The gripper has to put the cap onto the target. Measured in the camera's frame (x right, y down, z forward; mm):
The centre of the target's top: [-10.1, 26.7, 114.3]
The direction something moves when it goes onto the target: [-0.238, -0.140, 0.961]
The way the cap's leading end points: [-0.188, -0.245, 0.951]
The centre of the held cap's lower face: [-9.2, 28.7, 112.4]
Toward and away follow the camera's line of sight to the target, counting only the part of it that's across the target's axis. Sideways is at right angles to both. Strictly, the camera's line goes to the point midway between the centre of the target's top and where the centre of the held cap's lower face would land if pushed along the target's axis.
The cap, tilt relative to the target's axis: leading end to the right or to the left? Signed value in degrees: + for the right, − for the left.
5

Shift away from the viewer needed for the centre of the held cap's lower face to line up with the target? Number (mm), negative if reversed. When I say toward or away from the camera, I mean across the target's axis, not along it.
-1.6

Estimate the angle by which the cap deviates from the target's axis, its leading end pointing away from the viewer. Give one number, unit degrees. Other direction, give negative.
-5
